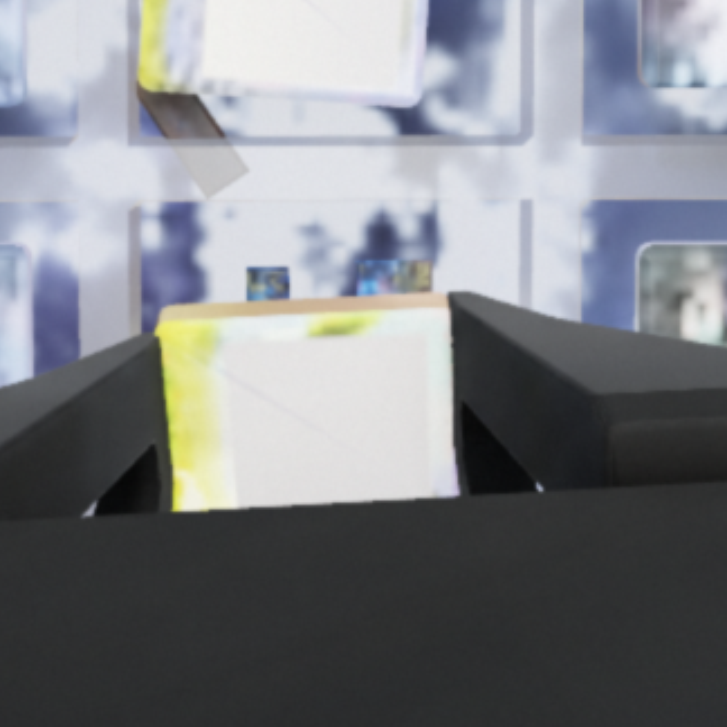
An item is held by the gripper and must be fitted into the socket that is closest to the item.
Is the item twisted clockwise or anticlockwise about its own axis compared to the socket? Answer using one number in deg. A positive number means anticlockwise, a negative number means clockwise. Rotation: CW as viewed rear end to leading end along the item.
3

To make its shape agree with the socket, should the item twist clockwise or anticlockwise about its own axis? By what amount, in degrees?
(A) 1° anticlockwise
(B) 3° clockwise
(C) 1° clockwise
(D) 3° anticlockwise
B

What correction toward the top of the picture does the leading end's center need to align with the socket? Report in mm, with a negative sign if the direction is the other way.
4.0

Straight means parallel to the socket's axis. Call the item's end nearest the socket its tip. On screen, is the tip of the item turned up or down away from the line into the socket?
up

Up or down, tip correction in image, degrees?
Down 16°
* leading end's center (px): (310, 400)
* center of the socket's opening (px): (331, 356)
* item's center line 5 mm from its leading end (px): (310, 424)
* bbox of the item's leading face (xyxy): [156, 288, 456, 508]
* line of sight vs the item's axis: 31°
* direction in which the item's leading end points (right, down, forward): [-0.03, -0.32, 0.95]
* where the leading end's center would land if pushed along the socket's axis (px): (310, 390)
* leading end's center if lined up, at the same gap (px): (332, 365)
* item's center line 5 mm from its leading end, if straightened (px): (310, 412)
